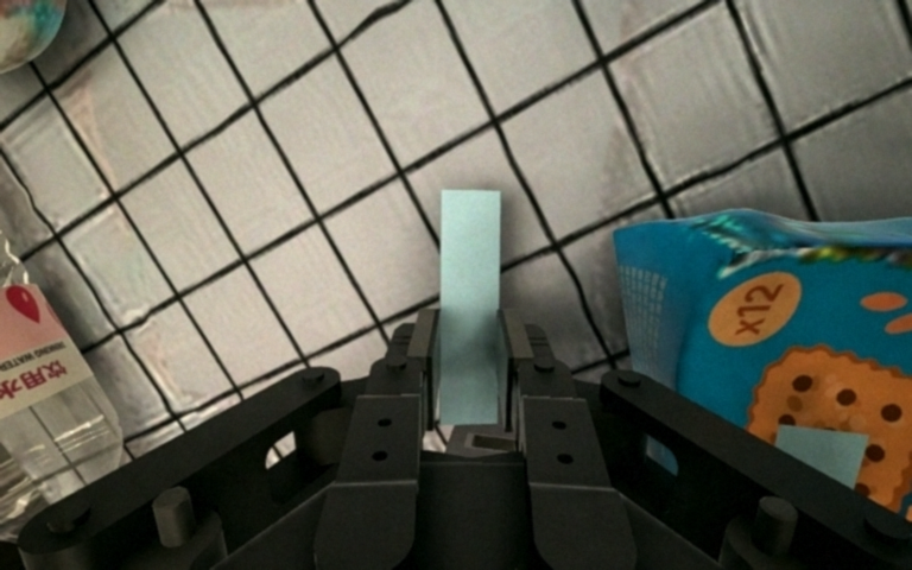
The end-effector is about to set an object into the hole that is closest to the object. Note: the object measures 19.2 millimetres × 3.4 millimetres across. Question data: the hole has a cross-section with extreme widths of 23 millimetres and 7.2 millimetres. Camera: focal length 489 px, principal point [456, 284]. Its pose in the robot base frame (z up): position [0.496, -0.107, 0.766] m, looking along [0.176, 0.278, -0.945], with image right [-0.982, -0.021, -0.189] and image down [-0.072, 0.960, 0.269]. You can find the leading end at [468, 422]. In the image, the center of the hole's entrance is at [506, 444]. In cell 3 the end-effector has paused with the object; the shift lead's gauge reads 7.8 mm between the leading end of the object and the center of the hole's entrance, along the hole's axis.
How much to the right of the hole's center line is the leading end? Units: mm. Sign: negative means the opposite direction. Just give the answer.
-13
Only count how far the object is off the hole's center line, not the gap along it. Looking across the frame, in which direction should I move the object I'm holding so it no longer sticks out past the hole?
To the right.
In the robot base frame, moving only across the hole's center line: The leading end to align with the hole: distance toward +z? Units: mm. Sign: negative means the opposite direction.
-2
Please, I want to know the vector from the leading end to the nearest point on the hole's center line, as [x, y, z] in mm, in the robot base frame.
[-12.8, 0.0, -1.7]
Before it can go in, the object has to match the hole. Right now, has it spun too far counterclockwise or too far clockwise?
counterclockwise
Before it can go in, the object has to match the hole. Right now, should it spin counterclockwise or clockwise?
clockwise
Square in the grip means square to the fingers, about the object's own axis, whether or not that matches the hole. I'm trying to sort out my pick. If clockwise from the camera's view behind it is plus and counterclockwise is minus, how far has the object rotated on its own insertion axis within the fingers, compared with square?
-7°
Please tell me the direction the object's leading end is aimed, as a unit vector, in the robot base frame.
[-0.05, 0.98, 0.20]
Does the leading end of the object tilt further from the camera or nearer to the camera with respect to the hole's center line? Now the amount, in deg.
Nearer, 12°
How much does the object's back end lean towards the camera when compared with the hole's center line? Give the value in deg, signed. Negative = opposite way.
-12
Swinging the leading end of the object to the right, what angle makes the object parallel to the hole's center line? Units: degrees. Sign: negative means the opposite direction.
-2
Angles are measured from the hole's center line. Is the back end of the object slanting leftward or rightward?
It slants leftward.
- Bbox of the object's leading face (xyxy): [439, 420, 497, 425]
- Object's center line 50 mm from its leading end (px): [469, 272]
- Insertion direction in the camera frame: [-0.02, 0.96, 0.28]
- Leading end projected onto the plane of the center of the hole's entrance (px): [467, 442]
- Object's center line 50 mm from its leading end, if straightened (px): [473, 277]
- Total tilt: 12°
